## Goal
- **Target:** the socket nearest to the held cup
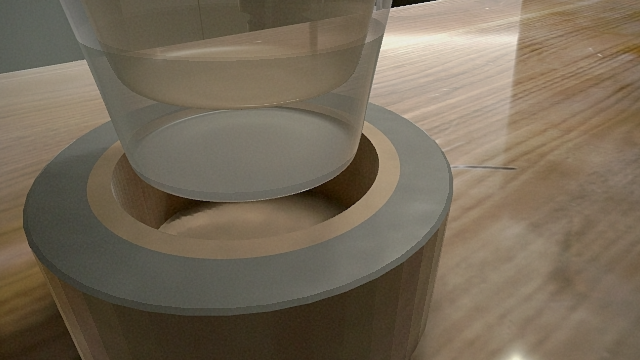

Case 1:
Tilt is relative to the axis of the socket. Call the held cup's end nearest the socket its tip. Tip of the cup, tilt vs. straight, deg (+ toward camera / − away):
3°
